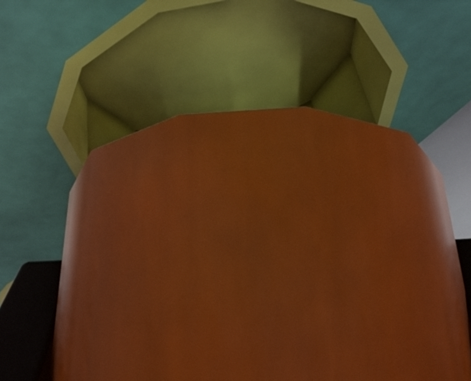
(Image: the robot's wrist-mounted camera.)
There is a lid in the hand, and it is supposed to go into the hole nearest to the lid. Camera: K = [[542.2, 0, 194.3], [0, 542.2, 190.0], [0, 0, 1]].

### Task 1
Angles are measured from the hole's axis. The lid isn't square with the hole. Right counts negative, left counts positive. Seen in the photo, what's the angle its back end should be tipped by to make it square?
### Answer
-8°
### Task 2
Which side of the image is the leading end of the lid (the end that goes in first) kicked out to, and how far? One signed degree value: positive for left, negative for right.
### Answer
-8°
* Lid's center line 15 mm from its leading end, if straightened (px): (272, 319)
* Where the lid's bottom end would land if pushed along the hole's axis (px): (231, 103)
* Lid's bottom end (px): (249, 200)
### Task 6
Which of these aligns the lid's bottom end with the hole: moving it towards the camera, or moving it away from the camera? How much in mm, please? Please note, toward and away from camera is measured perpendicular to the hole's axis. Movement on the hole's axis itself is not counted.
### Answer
Away, 5.2 mm
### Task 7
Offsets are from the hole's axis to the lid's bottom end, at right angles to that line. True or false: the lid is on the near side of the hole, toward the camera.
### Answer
True
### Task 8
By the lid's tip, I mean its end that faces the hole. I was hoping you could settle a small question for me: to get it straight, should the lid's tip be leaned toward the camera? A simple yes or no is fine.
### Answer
No
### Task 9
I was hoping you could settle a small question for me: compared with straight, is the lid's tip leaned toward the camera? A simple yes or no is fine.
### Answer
Yes
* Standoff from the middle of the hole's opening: 15.7 mm
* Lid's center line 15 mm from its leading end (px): (254, 324)
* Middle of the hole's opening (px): (227, 127)
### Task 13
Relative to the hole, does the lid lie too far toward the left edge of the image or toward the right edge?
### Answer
It lies too far toward the right edge.
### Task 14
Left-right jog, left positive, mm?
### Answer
1.1 mm
